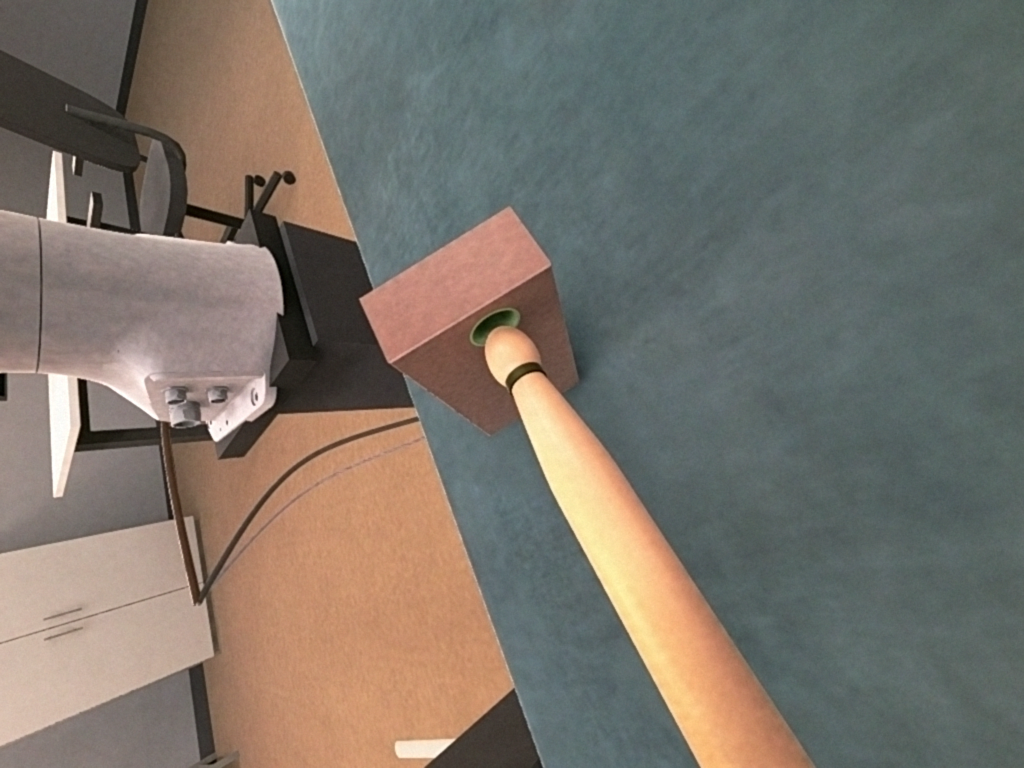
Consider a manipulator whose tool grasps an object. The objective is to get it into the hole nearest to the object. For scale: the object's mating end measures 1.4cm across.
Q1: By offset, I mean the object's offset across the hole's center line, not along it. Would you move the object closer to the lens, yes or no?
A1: Yes
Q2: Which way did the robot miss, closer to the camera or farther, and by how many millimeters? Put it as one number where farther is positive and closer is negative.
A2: +2 mm
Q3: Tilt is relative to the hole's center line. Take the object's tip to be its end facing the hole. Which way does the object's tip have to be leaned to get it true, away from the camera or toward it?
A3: Toward
